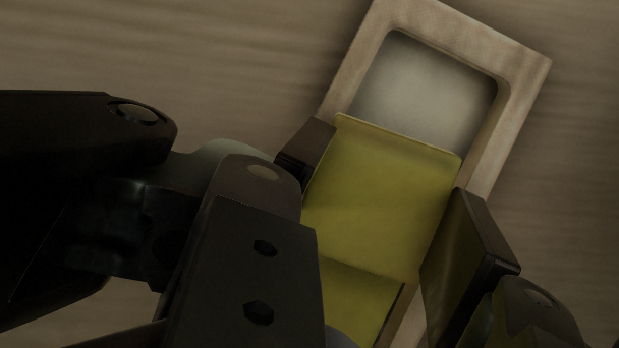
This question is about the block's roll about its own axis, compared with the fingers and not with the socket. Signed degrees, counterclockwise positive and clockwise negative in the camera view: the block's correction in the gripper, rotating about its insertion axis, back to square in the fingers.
-6°
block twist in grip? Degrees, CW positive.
-6°
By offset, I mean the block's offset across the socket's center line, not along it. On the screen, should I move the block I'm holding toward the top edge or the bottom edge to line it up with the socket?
top
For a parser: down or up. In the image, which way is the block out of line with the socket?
down
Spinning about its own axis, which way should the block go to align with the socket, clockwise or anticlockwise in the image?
It should go clockwise.
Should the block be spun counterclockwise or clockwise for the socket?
Clockwise
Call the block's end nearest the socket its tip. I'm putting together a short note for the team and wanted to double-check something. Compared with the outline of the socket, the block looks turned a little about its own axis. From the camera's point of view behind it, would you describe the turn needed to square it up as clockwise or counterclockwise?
Clockwise
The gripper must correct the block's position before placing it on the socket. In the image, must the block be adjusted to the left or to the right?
To the right
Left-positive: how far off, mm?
14.2 mm
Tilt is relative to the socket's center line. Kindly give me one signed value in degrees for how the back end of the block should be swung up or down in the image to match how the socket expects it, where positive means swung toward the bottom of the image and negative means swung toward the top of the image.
+5°
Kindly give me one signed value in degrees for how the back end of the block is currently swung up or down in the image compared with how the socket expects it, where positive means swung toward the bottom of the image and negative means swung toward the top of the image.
-5°
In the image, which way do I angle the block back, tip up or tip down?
Tip up
